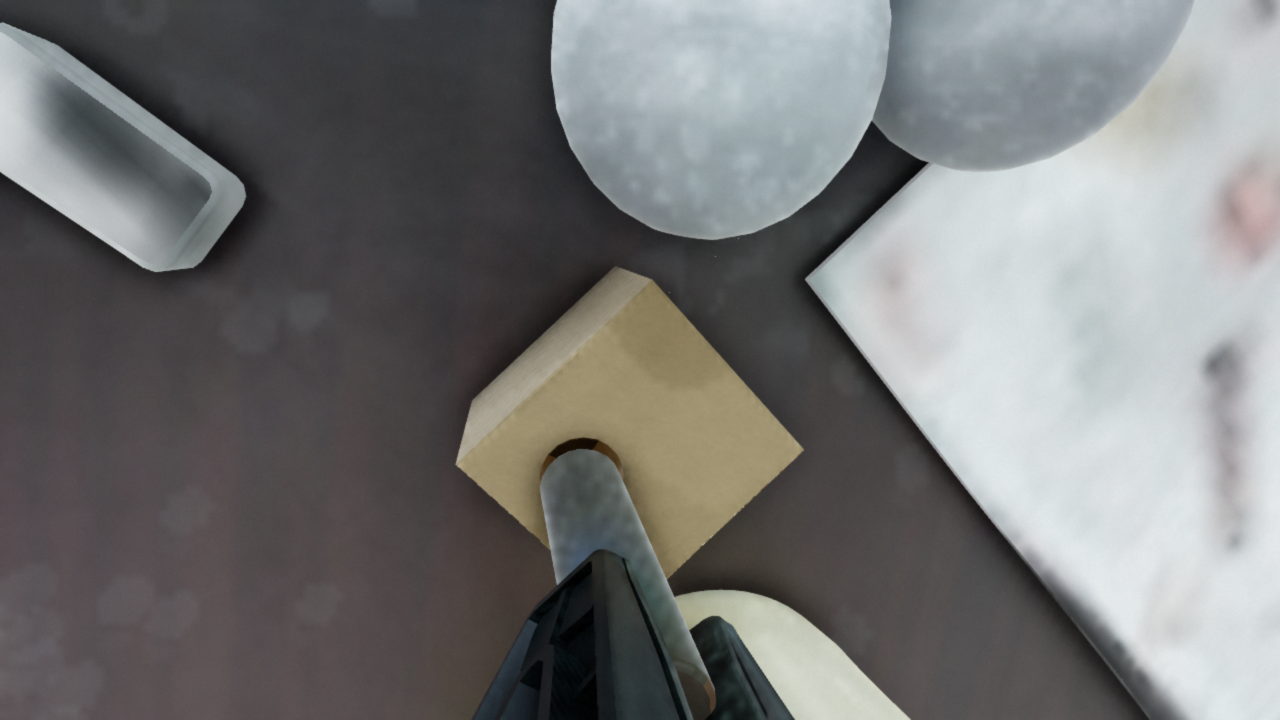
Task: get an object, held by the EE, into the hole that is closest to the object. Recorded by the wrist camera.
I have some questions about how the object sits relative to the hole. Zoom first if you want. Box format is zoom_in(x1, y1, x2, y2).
zoom_in(490, 390, 690, 590)
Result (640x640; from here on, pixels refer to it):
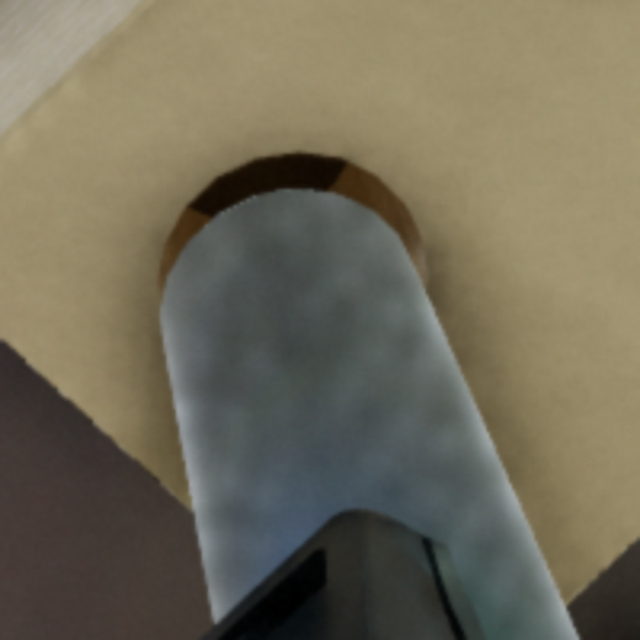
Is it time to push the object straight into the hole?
No. Swing the object's rear end 6.1 degrees nearer to the camera, pivoting on its leading end. Shift the object 0.5 mm to the right. Then push it straight in.
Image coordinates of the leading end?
(288, 301)
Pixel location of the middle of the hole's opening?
(294, 282)
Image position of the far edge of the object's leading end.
(316, 411)
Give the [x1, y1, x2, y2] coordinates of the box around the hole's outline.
[159, 153, 425, 408]
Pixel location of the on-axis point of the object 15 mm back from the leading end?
(337, 459)
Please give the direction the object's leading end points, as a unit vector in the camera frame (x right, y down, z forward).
[-0.22, -0.28, 0.93]
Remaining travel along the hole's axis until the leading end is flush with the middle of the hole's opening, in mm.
2.9 mm
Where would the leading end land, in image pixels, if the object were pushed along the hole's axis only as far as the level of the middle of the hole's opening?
(283, 280)
